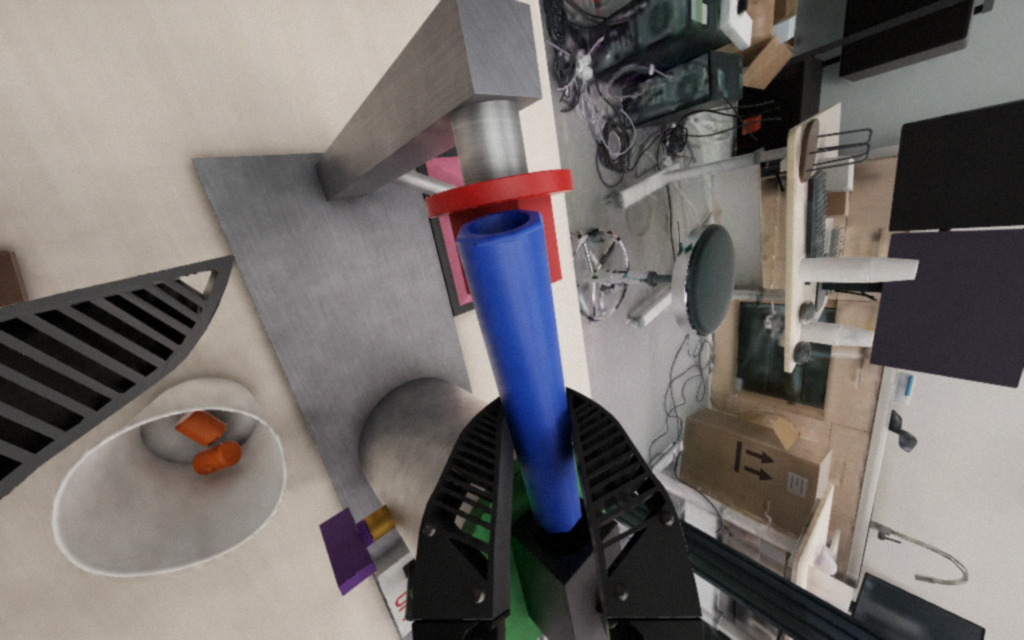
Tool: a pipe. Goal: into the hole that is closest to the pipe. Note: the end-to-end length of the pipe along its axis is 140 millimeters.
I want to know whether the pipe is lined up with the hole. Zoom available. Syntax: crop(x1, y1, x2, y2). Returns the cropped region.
crop(420, 310, 740, 630)
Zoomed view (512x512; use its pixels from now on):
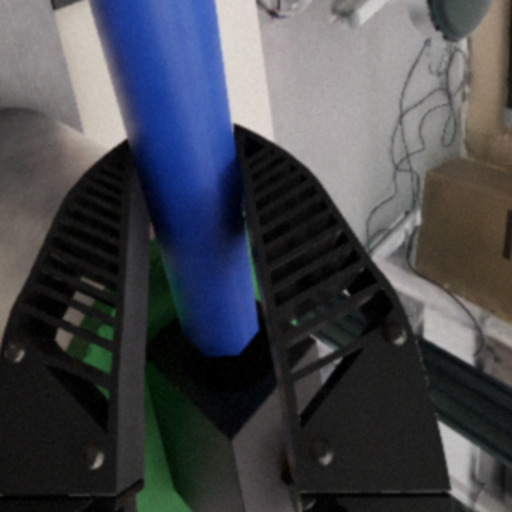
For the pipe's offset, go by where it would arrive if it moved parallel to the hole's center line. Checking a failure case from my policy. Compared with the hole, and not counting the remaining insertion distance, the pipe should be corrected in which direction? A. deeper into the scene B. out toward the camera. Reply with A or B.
B
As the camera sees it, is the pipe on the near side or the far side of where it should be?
the far side
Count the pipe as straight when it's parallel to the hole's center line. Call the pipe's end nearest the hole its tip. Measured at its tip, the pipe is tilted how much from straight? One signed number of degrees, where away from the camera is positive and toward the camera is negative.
+15°
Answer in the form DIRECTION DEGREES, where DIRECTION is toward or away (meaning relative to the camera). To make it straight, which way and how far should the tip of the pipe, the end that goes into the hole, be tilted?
toward 15
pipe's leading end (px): x=220, y=318
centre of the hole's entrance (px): x=225, y=345
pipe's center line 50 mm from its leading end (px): x=198, y=214
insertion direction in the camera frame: [0.18, 0.93, 0.31]
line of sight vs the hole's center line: 40 degrees
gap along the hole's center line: 7.9 mm
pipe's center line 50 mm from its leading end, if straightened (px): x=194, y=178
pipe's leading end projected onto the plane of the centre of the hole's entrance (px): x=223, y=338
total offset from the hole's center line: 2.4 mm
